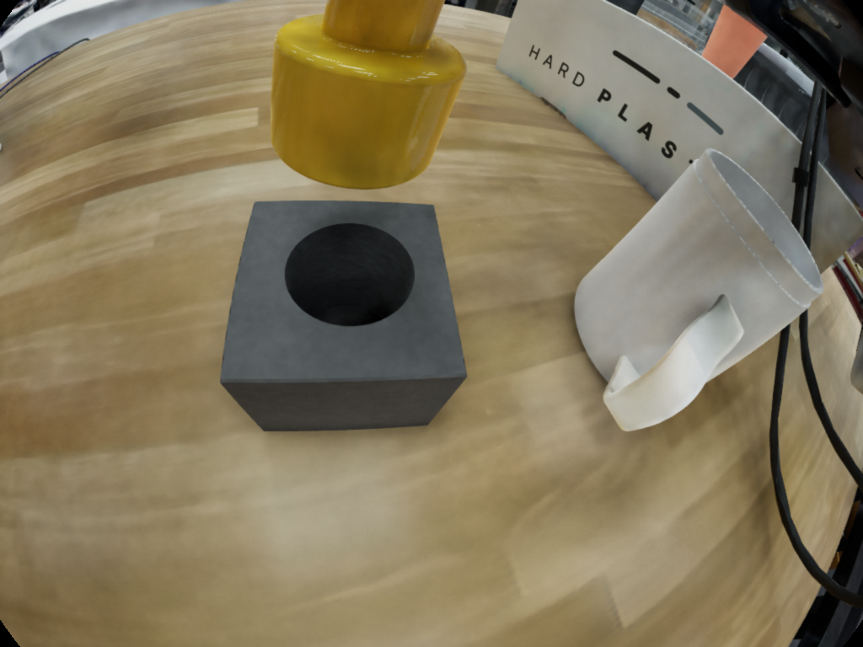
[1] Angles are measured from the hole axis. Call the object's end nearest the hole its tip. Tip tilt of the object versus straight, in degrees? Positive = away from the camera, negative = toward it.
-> +2.8°
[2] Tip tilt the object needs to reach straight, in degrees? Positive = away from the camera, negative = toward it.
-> -2.8°
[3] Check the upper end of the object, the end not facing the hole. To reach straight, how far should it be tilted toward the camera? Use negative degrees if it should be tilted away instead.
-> -2.8°
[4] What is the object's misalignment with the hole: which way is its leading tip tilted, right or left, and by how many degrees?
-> Left, 4.9 degrees
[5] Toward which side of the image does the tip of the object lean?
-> Left
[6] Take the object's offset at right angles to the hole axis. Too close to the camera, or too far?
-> Too far.
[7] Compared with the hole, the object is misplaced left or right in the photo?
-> Left
